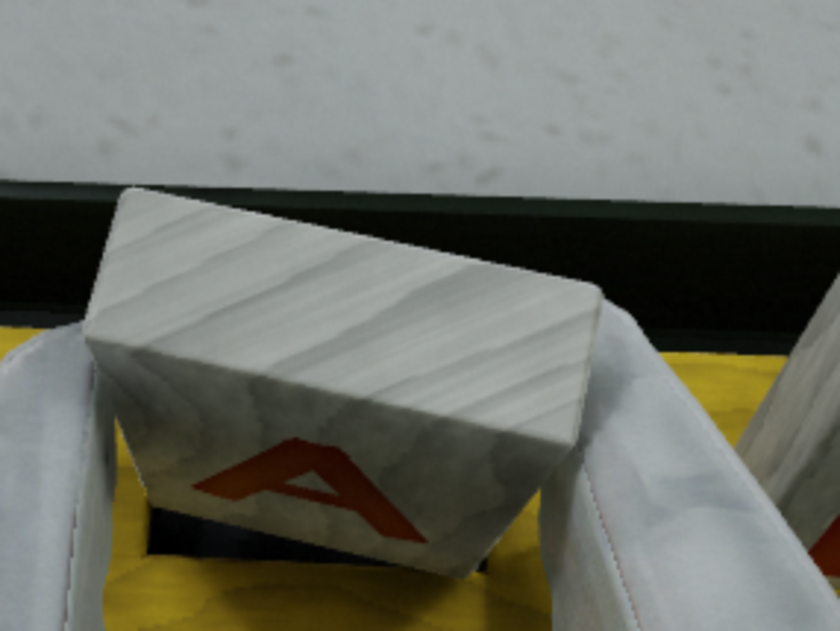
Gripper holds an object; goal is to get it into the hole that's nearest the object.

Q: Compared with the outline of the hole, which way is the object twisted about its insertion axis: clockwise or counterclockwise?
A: It's twisted clockwise.

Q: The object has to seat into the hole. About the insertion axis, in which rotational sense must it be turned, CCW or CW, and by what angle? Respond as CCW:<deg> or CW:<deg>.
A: CCW:10

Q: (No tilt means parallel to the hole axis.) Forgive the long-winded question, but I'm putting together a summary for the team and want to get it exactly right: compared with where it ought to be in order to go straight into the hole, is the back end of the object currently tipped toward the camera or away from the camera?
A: Toward

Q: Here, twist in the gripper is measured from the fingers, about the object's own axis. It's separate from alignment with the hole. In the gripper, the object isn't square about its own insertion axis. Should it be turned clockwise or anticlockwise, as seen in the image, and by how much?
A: anticlockwise, 14°
